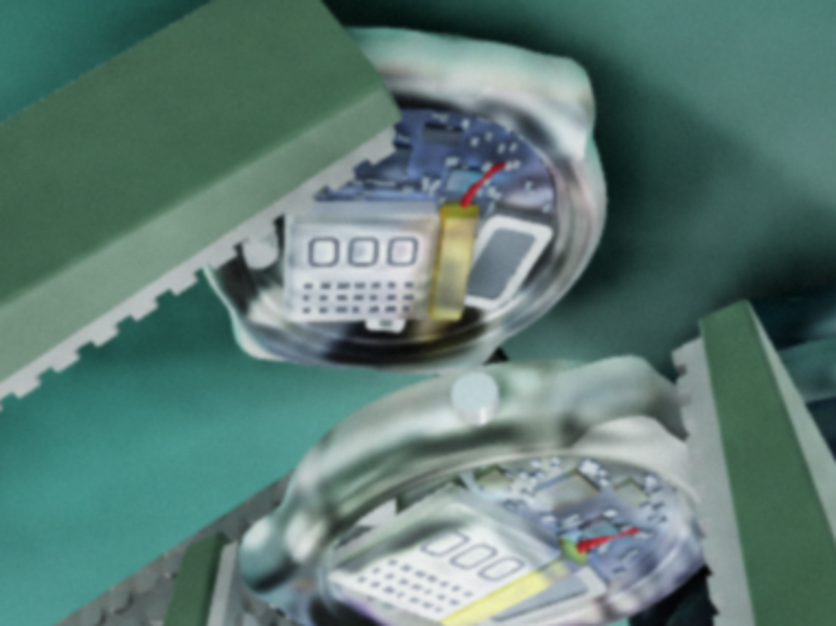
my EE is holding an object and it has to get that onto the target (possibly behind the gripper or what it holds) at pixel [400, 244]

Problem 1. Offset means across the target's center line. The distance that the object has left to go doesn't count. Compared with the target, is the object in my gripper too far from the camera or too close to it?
It's too far from the camera.
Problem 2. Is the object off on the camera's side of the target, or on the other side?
the other side
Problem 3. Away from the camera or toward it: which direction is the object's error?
Away from the camera.
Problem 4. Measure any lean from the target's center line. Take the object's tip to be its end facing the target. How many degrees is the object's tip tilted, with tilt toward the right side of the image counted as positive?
-2°
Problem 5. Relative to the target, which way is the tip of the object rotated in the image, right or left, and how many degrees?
Left, 2 degrees
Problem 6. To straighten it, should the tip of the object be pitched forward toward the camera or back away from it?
The tip should be pitched back away from the camera.
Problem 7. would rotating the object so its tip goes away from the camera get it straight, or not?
yes
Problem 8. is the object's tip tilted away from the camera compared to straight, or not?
no
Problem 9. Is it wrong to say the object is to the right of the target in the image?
No
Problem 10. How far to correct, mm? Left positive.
6.3 mm
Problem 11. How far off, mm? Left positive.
-6.3 mm
